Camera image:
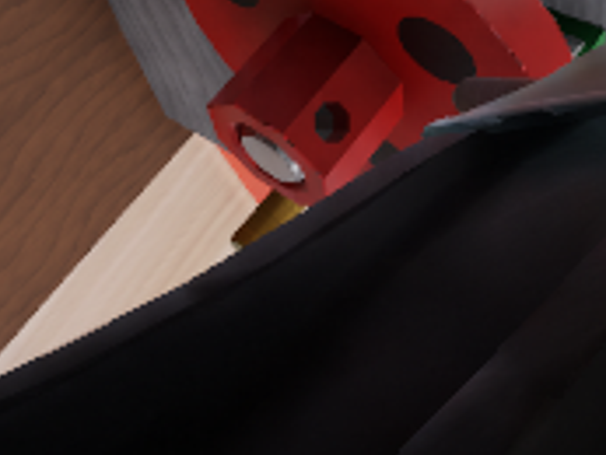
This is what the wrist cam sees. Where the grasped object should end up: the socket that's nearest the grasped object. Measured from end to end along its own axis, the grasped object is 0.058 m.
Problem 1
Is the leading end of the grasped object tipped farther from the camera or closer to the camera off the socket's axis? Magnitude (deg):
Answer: Hard to tell from this view: probably between 13.0 deg closer and 16.0 deg farther. A closer look or another angle would help.
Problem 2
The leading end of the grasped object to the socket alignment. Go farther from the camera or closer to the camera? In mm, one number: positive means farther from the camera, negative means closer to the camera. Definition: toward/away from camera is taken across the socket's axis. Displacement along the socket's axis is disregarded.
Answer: -0.6
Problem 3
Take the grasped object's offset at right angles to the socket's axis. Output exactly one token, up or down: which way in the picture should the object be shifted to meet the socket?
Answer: down
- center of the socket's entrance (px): [332, 122]
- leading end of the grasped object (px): [461, 96]
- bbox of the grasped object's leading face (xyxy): [446, 78, 476, 115]
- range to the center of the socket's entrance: 14.7 cm
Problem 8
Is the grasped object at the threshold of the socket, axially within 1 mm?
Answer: no
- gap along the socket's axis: 29.3 mm
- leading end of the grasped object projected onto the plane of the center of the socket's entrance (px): [334, 107]
